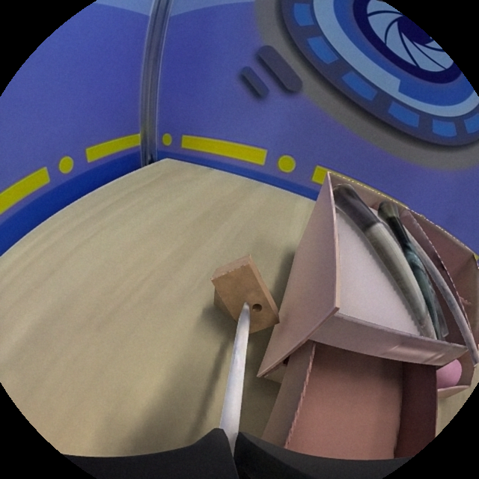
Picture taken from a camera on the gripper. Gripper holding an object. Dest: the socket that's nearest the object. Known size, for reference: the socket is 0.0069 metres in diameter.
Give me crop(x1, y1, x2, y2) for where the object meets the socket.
crop(200, 250, 300, 350)
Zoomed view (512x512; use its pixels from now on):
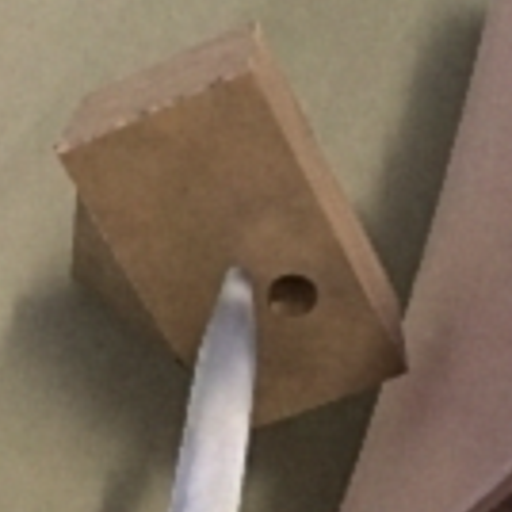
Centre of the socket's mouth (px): (292, 295)
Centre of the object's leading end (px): (238, 276)
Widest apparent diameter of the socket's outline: 53 px
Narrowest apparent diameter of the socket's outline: 43 px
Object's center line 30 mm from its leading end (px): (216, 453)
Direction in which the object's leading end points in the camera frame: [0.11, -0.33, 0.94]
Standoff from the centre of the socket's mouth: 1.1 mm
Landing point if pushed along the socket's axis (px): (239, 272)

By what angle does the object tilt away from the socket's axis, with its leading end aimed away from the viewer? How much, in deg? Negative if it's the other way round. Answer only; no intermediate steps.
-7

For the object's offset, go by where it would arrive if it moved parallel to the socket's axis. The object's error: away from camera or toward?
Toward the camera.
